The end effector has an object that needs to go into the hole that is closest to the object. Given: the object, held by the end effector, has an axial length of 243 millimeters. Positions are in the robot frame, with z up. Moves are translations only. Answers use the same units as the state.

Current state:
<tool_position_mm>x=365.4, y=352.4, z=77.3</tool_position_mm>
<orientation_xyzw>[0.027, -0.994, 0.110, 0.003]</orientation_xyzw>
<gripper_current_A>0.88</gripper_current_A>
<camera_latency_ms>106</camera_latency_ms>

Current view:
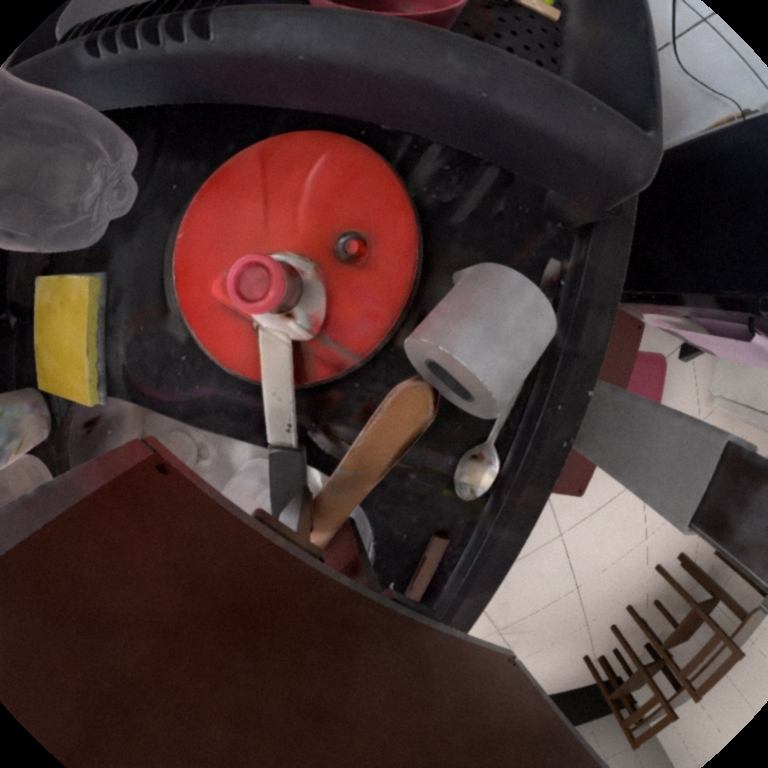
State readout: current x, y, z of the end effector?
x=365.4, y=352.4, z=77.3
